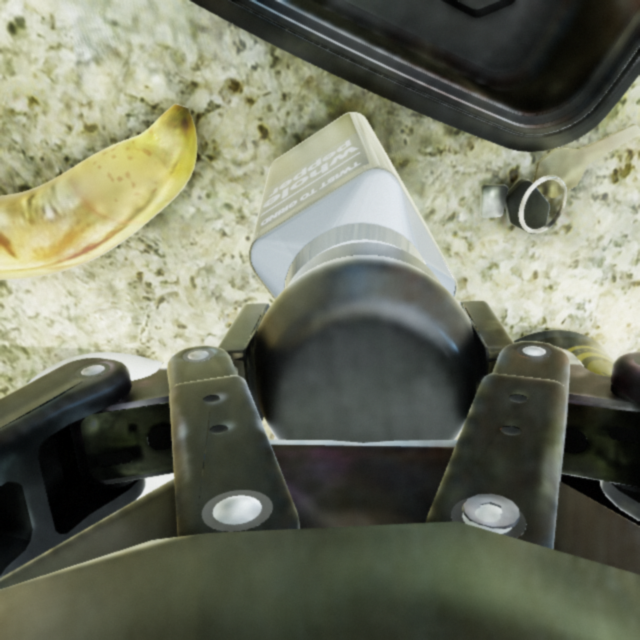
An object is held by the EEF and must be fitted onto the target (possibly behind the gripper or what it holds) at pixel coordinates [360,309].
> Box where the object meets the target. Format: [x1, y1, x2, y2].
[180, 150, 520, 490]
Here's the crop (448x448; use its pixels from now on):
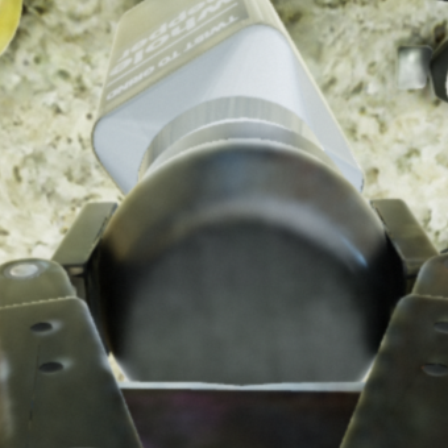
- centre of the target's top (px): (237, 210)
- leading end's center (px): (242, 230)
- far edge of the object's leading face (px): (259, 328)
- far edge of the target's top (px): (252, 292)
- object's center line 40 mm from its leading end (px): (244, 325)
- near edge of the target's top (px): (221, 118)
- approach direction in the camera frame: [-0.02, -0.46, 0.89]
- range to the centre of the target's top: 16.9 cm
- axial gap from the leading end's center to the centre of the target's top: 6 mm
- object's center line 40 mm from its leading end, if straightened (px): (262, 343)
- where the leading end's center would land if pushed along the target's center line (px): (240, 217)
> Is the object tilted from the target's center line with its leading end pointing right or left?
right
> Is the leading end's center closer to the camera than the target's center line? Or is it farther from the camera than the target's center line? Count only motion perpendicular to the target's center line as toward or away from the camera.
farther
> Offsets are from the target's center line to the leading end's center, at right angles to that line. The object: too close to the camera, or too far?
Too far
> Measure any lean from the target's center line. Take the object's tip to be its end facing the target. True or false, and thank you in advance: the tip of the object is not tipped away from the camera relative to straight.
False
